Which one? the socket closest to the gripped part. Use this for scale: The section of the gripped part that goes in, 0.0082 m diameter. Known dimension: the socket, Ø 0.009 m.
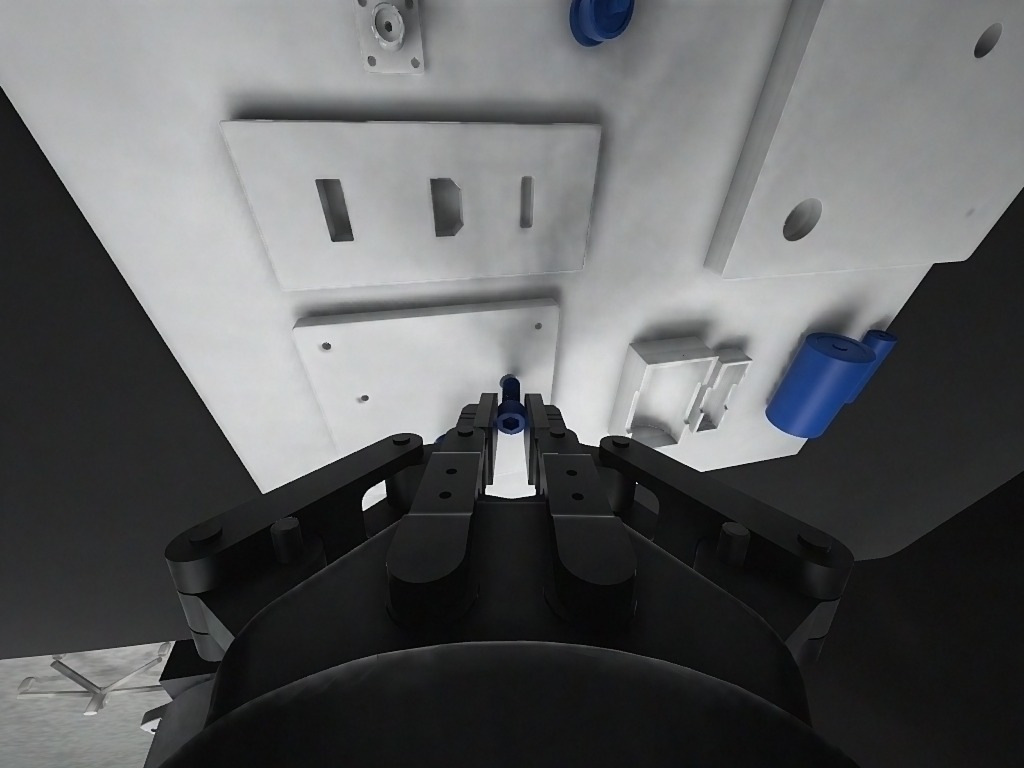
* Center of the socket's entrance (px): (508, 381)
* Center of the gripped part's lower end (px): (511, 383)
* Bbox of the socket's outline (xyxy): [499, 374, 517, 389]
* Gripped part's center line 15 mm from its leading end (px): (511, 403)
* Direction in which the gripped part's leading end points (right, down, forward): [0.00, -0.60, 0.80]
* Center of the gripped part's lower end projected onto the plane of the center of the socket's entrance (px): (509, 377)
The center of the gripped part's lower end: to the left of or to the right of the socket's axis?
Right
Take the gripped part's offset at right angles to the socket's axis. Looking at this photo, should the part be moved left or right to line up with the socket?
It should be moved left.
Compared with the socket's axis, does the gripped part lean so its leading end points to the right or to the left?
Right
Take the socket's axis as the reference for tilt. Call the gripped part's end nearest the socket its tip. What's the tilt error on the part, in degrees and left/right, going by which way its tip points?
12.1° right
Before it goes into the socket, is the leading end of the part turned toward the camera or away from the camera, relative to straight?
away
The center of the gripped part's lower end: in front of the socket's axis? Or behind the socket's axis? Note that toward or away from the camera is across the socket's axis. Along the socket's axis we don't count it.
In front
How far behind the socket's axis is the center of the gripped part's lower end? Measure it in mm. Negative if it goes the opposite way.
-3
